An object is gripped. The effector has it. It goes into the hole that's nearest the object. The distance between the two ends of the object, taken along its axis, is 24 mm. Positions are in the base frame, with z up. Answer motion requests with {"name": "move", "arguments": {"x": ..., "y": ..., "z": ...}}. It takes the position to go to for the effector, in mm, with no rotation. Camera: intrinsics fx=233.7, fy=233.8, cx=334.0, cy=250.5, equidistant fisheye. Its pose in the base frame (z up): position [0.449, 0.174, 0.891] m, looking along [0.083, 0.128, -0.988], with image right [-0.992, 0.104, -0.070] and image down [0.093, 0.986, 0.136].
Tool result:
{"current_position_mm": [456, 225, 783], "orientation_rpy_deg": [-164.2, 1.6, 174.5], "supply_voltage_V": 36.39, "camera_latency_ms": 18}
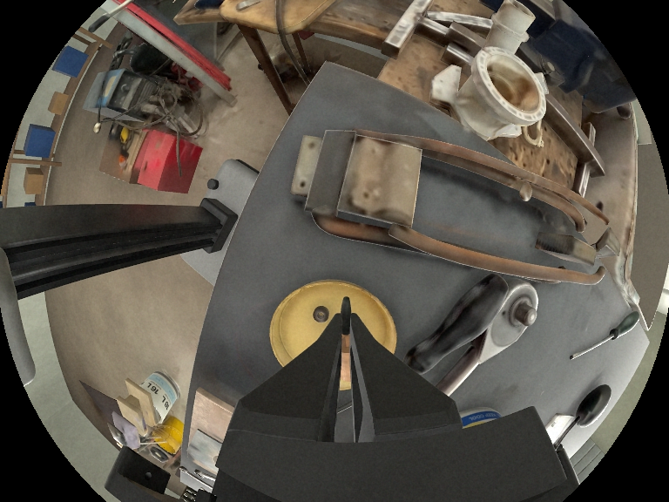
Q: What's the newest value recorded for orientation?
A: [-164.2, 1.6, 174.5]

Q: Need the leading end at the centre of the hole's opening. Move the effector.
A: {"name": "move", "arguments": {"x": 456, "y": 234, "z": 778}}

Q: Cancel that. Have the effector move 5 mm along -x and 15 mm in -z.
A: {"name": "move", "arguments": {"x": 451, "y": 225, "z": 768}}
